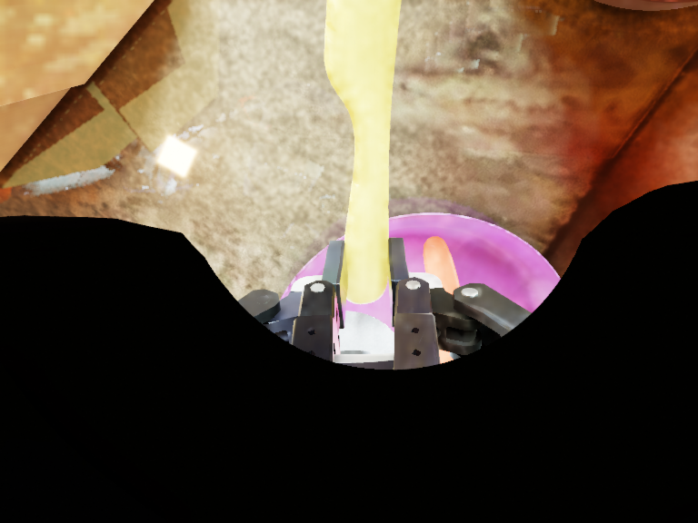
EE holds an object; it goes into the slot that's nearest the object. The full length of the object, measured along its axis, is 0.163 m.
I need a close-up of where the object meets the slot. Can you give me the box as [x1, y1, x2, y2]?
[270, 150, 530, 410]
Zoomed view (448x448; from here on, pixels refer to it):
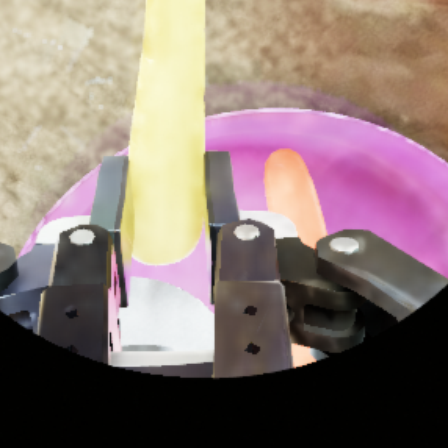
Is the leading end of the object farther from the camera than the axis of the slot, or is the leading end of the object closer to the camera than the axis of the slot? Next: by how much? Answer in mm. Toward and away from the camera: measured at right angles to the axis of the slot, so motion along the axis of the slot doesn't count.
19.5 mm farther
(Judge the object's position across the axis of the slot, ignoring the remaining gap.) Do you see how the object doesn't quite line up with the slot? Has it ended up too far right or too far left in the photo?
It's ended up too far right.
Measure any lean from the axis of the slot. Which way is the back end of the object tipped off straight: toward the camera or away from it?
The back end is tipped away from the camera.
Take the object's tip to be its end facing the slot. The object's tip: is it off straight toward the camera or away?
Toward, by 2°.
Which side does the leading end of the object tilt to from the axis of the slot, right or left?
Right
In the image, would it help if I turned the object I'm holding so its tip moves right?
No
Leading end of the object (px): (161, 263)
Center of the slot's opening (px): (134, 354)
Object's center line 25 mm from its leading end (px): (162, 200)
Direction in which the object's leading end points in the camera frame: [0.02, 0.74, 0.67]
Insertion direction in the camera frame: [-0.05, 0.70, 0.71]
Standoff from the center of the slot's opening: 18.6 mm
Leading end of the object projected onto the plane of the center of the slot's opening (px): (156, 301)
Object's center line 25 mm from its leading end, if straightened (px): (168, 203)
